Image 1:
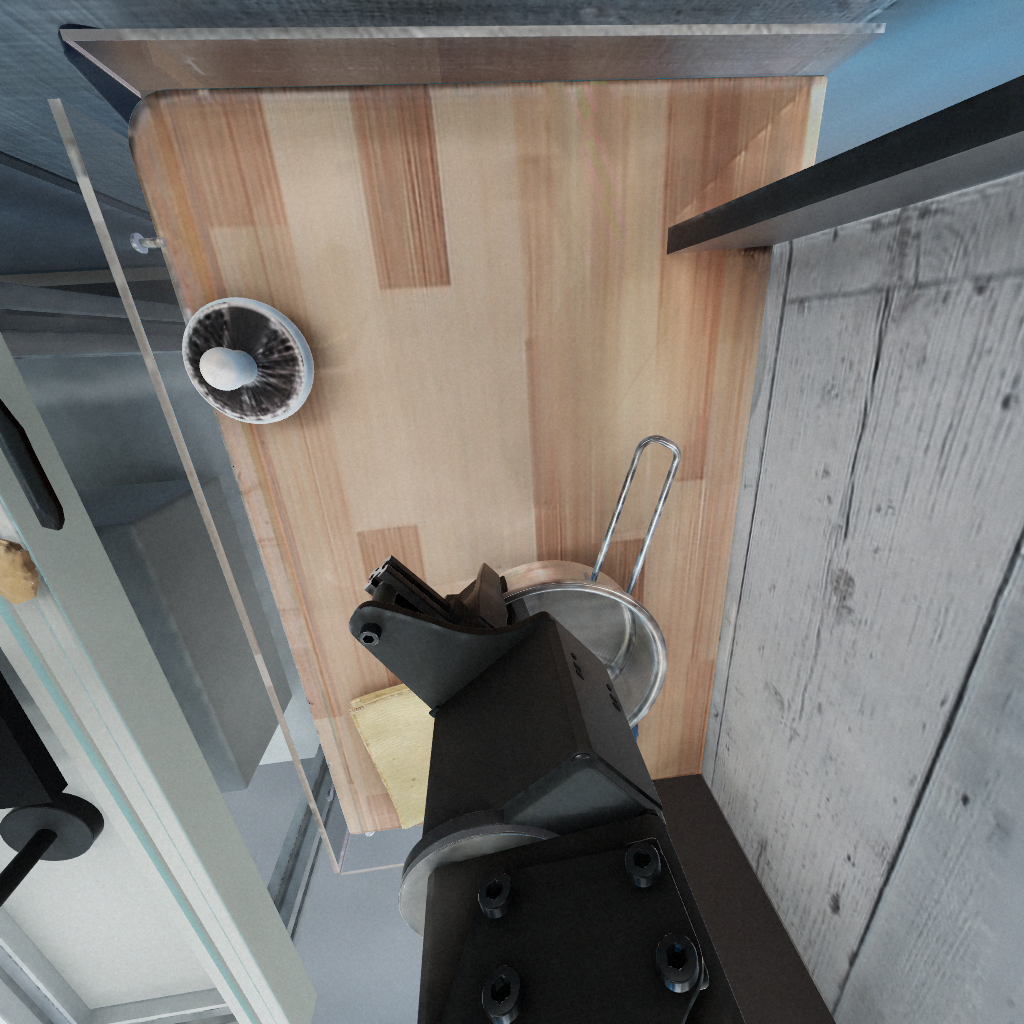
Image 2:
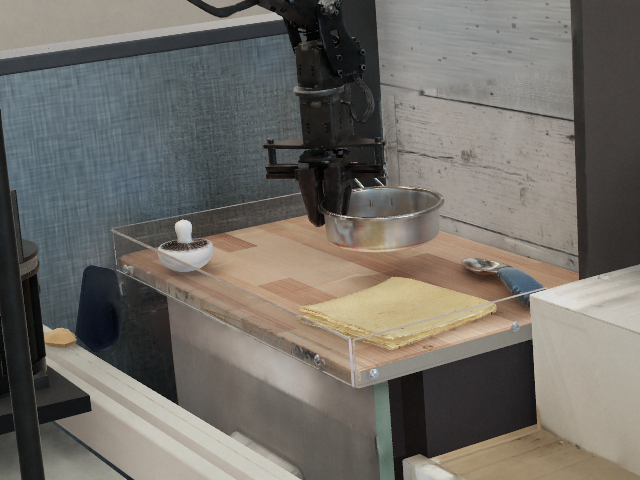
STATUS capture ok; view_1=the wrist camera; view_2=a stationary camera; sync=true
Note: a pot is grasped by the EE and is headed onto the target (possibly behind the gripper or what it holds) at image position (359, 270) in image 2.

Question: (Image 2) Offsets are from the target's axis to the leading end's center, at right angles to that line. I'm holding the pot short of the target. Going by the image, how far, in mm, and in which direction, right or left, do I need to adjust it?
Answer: 19.9 mm, left
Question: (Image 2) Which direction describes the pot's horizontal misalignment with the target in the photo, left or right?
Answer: Right
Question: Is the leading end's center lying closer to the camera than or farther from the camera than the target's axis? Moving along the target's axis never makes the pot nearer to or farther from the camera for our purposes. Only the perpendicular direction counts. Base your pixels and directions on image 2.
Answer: Closer
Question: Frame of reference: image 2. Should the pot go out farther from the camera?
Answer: Yes
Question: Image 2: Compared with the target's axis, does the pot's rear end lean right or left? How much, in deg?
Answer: 1 deg right
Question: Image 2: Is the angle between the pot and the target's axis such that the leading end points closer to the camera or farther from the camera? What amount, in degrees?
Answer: 1 deg farther
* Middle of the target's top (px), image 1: (521, 557)
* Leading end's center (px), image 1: (545, 636)
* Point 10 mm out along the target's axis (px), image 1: (523, 566)
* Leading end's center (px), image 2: (383, 237)
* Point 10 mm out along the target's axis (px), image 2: (359, 258)
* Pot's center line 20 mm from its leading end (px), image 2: (381, 212)
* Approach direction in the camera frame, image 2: [0.08, 0.96, 0.26]
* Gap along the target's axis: 31.8 mm
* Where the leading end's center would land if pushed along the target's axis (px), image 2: (385, 276)
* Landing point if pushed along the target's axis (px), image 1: (535, 601)
